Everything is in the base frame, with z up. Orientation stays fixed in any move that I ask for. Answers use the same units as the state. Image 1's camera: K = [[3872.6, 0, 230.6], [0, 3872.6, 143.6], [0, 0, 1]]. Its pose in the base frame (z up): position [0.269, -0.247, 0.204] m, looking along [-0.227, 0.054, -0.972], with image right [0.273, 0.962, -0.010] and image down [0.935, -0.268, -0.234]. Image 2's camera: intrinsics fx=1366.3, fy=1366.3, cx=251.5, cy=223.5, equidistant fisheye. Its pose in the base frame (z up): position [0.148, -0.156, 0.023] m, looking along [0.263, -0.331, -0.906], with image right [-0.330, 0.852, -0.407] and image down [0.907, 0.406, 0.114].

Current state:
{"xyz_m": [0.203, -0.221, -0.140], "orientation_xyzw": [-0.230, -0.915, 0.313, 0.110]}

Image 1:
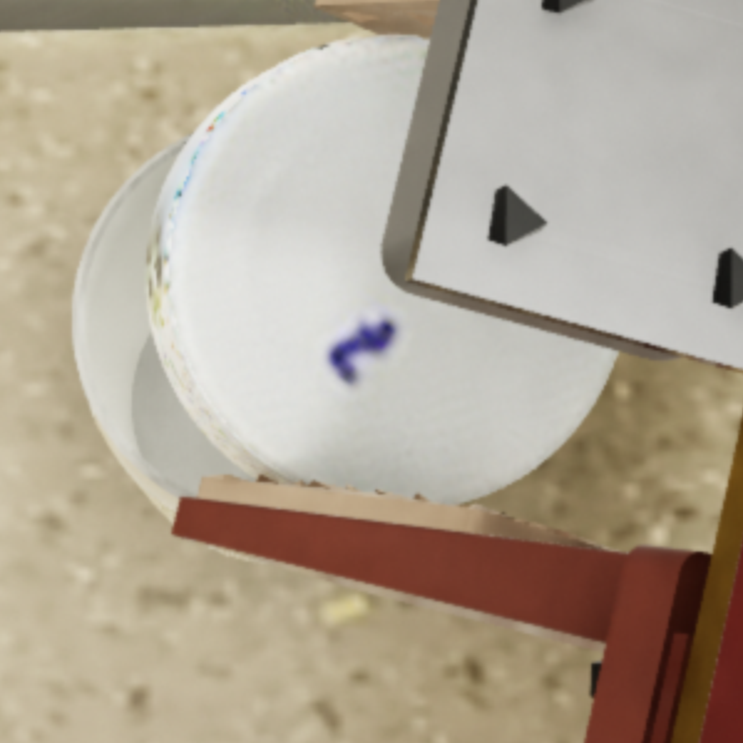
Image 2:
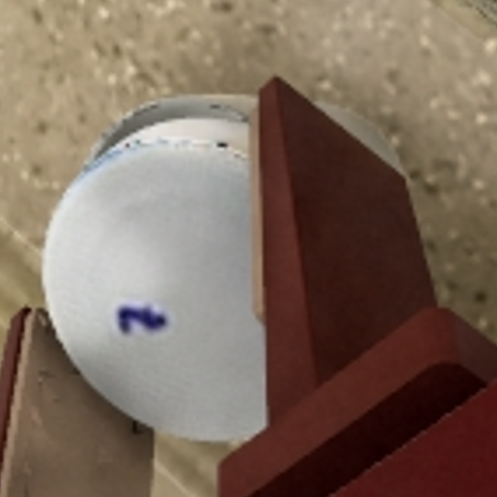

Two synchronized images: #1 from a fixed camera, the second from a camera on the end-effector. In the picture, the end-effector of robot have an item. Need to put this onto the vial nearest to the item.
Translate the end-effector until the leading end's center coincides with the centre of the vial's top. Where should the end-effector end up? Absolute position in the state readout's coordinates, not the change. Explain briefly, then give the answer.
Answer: Now at [0.203, -0.221, -0.140]
Move by [-0.001, -0.009, -0.008]
x: 0.203 - 0.001 = 0.202
y: -0.221 - 0.009 = -0.230
z: -0.140 - 0.008 = -0.148
So: [0.202, -0.230, -0.148]
